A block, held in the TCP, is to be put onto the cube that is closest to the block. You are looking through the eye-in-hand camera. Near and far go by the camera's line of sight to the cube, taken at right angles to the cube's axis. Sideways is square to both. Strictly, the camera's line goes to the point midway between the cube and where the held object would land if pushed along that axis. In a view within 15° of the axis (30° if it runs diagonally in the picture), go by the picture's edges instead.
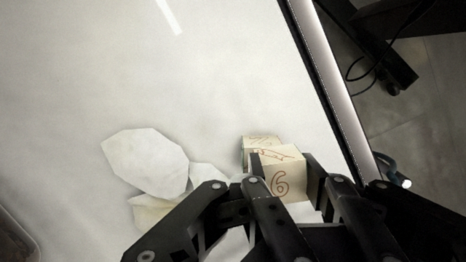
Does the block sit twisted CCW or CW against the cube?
It sits twisted 9° CCW.
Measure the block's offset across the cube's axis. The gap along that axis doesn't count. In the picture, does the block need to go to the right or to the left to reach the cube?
It needs to go to the left.
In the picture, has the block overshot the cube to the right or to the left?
It has overshot to the right.
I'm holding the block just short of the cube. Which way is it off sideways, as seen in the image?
Right.
